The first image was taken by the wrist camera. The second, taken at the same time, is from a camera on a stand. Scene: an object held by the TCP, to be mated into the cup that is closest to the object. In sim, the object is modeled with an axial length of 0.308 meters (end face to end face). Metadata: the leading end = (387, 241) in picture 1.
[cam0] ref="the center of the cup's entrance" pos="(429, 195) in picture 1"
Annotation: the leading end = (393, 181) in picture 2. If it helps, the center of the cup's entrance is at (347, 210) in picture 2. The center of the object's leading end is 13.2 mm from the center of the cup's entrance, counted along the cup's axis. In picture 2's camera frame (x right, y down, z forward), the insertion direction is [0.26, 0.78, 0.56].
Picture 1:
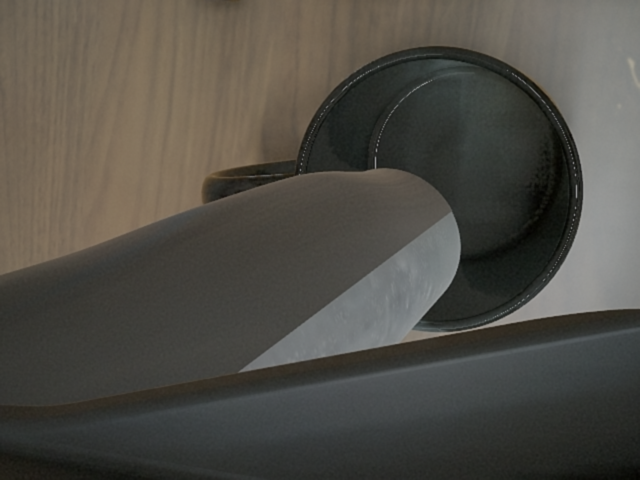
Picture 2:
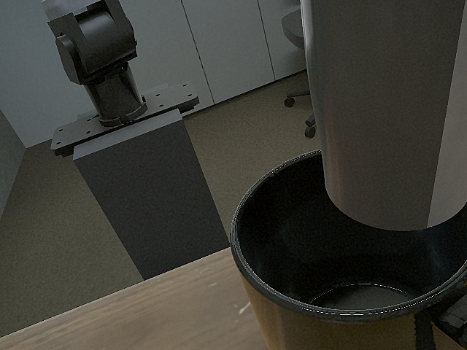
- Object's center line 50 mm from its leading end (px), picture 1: (323, 284)
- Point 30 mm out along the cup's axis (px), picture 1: (413, 210)
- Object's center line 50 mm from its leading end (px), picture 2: (404, 42)
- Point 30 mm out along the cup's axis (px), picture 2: (338, 144)
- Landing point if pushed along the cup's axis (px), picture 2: (395, 209)
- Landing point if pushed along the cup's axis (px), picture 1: (396, 233)
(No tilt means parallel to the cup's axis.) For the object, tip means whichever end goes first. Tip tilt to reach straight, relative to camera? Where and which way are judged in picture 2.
5° toward the camera.
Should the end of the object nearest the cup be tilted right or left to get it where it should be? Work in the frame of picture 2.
right
